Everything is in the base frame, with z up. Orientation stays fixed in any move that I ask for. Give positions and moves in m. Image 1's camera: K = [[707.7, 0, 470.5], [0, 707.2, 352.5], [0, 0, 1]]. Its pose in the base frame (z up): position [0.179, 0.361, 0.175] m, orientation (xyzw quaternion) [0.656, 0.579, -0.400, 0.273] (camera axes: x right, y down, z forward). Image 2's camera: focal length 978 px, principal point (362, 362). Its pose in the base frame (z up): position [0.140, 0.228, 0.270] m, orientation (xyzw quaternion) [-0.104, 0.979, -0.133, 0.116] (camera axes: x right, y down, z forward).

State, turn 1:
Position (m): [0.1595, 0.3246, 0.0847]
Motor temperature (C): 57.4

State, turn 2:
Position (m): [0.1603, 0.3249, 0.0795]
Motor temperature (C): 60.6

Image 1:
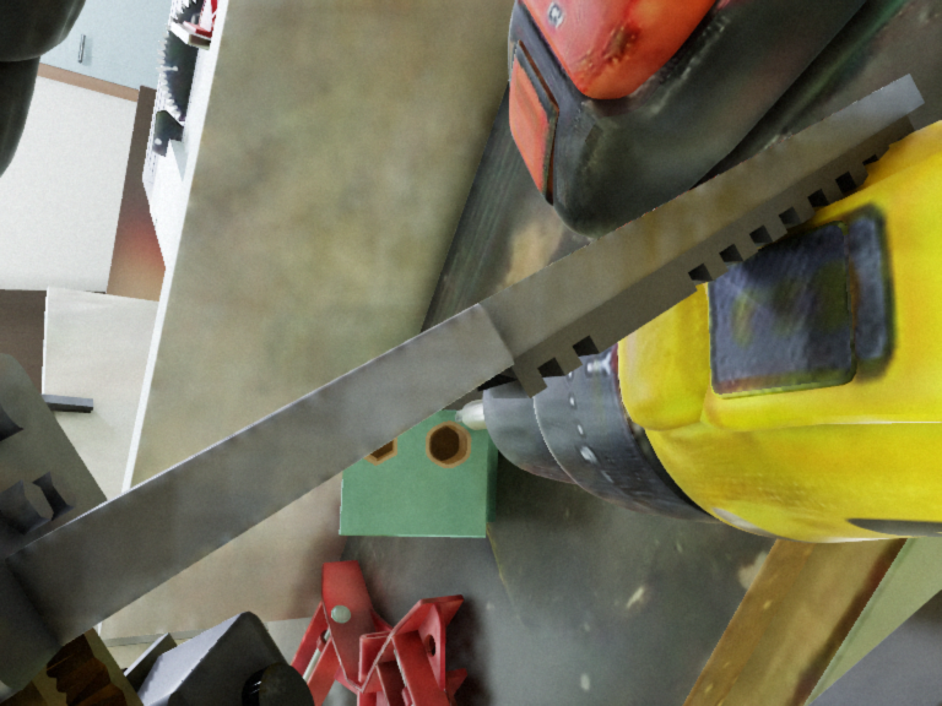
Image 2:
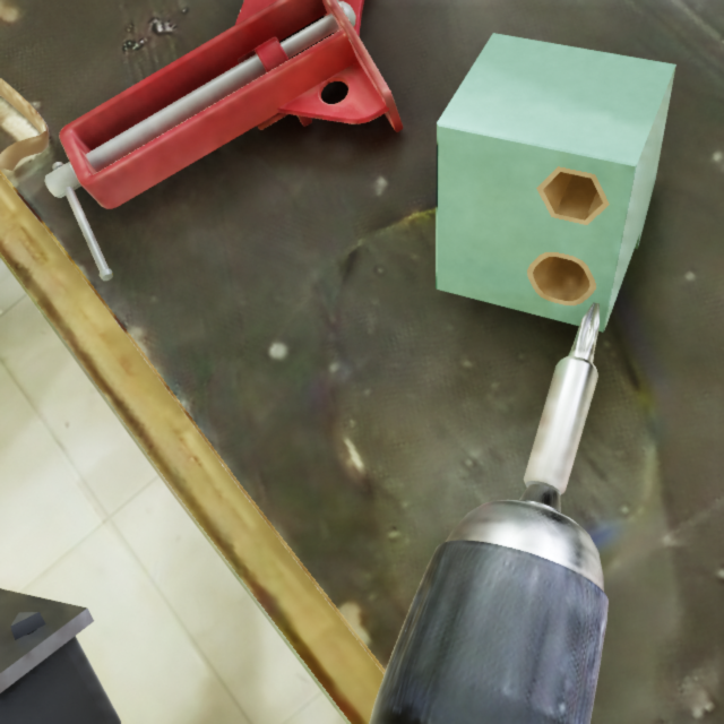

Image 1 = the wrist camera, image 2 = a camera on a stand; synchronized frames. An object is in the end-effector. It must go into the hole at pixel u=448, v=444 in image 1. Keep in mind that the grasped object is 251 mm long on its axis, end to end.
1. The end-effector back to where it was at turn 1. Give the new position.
[0.1595, 0.3246, 0.0847]
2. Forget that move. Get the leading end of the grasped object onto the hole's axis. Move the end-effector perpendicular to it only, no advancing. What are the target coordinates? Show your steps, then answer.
Now at [0.1603, 0.3249, 0.0795]
Move by [0.0095, -0.0020, 0.0019]
x: 0.1603 + 0.0095 = 0.1698
y: 0.3249 - 0.0020 = 0.3229
z: 0.0795 + 0.0019 = 0.0814
Final answer: [0.1698, 0.3229, 0.0814]
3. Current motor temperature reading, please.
60.6 C
